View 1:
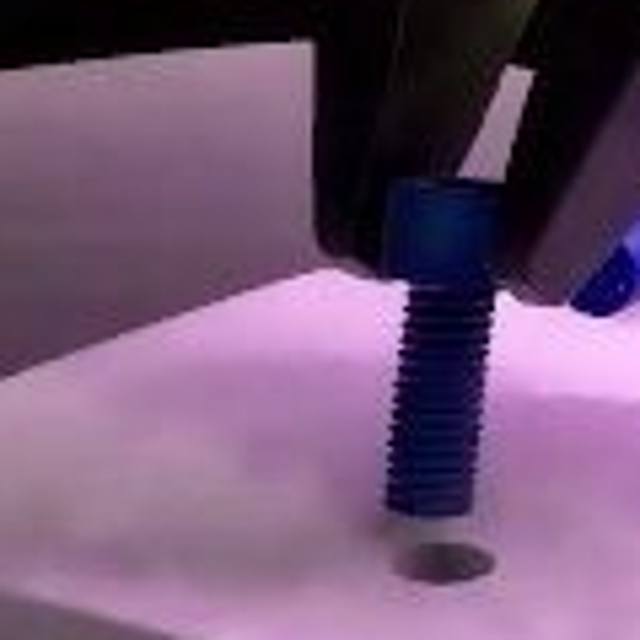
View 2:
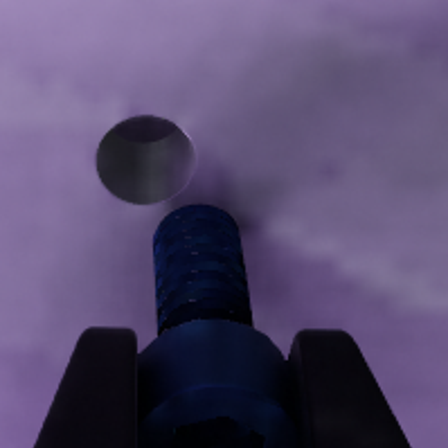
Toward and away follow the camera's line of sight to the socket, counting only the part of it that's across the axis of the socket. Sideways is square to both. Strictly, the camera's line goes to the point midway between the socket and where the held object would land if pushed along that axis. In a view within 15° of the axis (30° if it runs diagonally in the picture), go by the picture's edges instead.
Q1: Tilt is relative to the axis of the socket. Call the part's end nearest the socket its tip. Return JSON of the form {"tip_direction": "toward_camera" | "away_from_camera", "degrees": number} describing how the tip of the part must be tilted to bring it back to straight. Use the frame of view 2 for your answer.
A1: {"tip_direction": "away_from_camera", "degrees": 4}

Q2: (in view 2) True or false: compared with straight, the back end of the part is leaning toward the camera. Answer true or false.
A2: false

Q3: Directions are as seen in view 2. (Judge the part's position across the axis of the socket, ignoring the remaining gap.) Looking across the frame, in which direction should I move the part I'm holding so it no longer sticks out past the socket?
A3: To the left.

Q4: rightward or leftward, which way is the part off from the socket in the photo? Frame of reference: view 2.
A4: rightward

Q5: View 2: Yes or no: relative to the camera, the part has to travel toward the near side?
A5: Yes

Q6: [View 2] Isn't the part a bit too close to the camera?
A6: No
